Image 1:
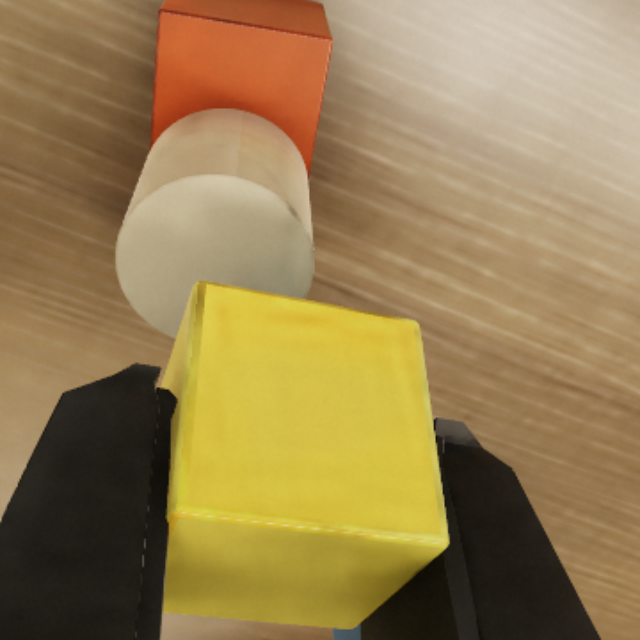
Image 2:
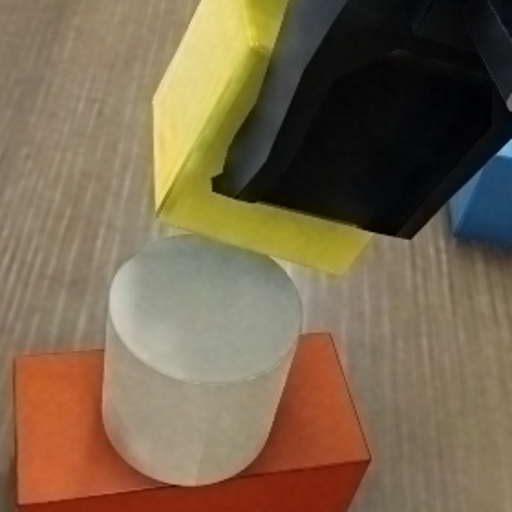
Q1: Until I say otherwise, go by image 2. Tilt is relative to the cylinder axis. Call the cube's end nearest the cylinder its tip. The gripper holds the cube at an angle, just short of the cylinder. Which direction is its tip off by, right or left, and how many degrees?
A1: Left, 17 degrees
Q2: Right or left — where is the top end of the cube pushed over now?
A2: It is pushed over to the right.
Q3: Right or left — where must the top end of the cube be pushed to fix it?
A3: It must be pushed to the left.
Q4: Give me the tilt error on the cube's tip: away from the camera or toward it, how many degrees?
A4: Toward the camera, 8°
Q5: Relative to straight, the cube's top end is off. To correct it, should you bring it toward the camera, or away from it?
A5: toward
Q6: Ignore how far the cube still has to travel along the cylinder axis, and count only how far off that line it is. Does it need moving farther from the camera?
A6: No.
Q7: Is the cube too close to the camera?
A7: No.
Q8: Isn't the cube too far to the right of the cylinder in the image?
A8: Yes
